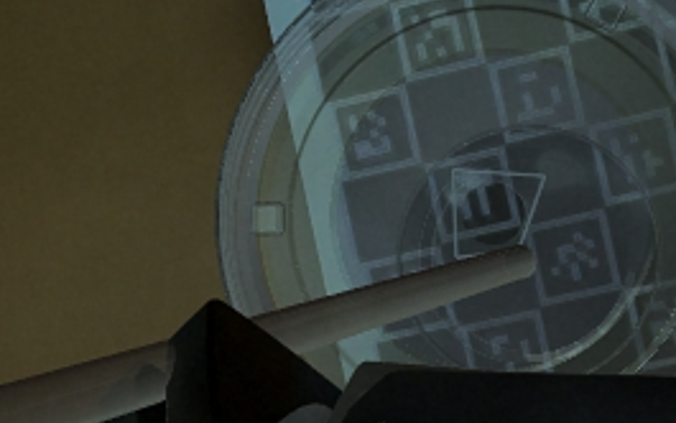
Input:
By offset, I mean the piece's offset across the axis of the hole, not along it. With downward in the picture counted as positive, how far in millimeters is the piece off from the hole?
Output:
+10.3 mm

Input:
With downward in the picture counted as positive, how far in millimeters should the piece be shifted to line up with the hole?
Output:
-10.3 mm

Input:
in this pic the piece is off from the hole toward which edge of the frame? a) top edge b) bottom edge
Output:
b

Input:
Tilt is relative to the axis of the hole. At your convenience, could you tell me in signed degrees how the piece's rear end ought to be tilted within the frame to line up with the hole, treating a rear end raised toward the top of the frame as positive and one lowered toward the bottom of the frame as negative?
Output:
+6°

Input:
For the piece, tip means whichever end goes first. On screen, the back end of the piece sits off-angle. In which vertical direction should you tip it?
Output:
Up

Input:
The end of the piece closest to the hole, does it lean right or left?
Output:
It leans right.

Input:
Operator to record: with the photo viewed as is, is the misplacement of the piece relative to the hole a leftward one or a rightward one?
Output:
Rightward

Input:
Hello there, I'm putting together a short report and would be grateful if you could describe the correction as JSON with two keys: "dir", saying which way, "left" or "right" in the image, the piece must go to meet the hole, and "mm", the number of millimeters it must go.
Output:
{"dir": "left", "mm": 5.2}
